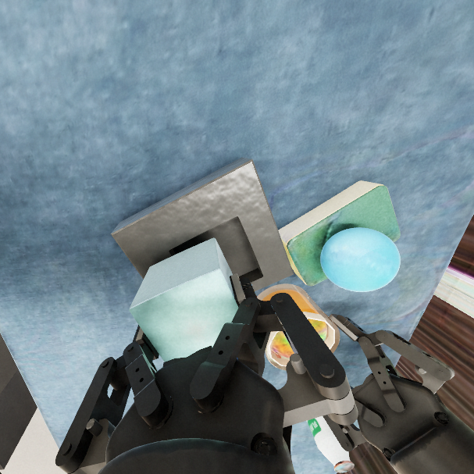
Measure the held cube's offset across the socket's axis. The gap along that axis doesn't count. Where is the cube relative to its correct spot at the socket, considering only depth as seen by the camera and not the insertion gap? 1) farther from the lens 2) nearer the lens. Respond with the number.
1
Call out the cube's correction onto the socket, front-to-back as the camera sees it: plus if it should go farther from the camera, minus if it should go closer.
-7 mm
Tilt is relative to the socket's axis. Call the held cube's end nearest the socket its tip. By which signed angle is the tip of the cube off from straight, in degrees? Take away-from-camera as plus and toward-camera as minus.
+4°
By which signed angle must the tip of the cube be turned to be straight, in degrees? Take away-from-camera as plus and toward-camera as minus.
-4°
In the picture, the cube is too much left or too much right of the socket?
Too much left
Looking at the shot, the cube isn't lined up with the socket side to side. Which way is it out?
Left
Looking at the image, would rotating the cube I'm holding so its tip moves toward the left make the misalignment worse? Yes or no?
No
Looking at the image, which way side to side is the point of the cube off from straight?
Right
